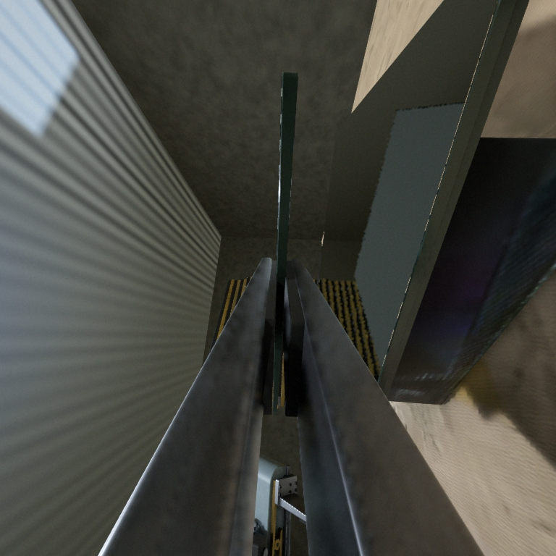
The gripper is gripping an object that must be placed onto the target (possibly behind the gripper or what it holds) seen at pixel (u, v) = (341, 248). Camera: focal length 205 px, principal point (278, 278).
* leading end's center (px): (281, 247)
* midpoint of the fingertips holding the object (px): (280, 289)
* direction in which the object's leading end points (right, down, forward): [1.00, 0.03, 0.01]
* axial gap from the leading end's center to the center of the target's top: 40.8 mm
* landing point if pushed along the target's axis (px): (338, 249)
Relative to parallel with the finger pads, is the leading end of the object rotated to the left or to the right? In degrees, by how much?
Can't tell exactly from this view: somewhere between 64° right and 120° right. I'd look again from closer, or from another side.
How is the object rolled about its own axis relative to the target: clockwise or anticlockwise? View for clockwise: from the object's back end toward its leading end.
clockwise
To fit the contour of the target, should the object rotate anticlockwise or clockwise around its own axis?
anticlockwise
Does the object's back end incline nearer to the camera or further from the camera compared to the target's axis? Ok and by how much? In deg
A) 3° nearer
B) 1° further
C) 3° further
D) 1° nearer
A
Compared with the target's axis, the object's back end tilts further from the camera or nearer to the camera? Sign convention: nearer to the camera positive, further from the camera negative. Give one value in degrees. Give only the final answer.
+3
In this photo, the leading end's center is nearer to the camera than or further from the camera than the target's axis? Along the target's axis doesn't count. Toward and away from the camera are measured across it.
further
